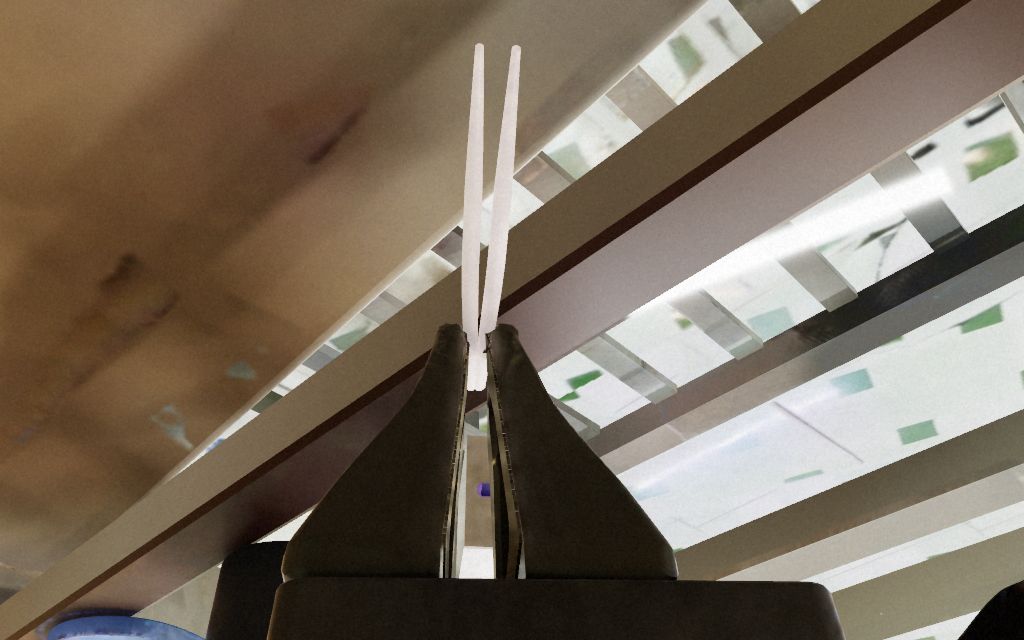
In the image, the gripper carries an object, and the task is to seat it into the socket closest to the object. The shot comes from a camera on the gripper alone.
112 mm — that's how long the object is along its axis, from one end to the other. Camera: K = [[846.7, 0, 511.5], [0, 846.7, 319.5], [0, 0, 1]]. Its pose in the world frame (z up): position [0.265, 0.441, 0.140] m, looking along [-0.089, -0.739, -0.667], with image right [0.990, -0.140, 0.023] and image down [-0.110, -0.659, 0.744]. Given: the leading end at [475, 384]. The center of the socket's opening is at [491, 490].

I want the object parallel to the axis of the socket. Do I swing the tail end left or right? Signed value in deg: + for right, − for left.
1
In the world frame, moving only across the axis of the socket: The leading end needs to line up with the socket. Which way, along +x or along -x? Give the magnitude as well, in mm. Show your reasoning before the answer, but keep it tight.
Move right ≈ 8.3 mm, along [0.96, -0.25, 0.13]
Move farther from the camera ≈ 1.4 mm, along [0.13, -0.03, -0.99]
x: 8.3 × 0.96 + 1.4 × 0.13 = 8.2 mm
Answer: +x, 8.2 mm
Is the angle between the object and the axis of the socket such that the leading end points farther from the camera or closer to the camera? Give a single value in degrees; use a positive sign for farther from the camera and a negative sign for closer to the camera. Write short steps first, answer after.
If it were straight, the object would be seen about 38° from end-on
It's seen about 20° from end-on
Its tail end leans 38 - 20 = 18° closer to the camera, so its leading end points farther from the camera
Answer: 18
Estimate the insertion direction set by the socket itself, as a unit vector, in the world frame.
[-0.25, -0.97, 0.00]
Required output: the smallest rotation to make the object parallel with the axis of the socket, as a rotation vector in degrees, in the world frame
[-17, 4, -3]
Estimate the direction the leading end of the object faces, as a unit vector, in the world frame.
[-0.19, -0.94, -0.30]
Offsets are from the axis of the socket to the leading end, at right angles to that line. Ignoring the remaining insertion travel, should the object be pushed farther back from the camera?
Yes.
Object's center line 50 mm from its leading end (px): [481, 289]
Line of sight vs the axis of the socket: 31°
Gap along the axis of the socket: 47.6 mm
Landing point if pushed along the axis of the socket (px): [460, 489]
